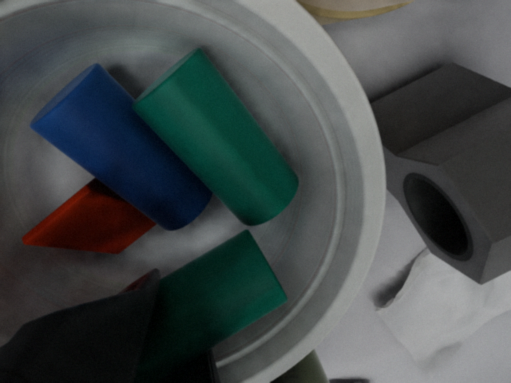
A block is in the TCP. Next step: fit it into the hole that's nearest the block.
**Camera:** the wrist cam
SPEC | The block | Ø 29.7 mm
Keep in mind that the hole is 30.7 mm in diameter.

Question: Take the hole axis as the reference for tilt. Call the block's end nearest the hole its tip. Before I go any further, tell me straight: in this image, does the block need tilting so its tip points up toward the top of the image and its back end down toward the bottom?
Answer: No
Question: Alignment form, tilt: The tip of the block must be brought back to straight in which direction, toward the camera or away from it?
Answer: The tip must be brought back 5° toward the camera.
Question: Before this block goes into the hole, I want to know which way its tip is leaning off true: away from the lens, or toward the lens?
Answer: Away from the lens
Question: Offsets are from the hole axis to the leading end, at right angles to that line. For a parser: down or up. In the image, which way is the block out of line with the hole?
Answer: up
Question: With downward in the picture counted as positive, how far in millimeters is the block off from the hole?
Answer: -11.5 mm
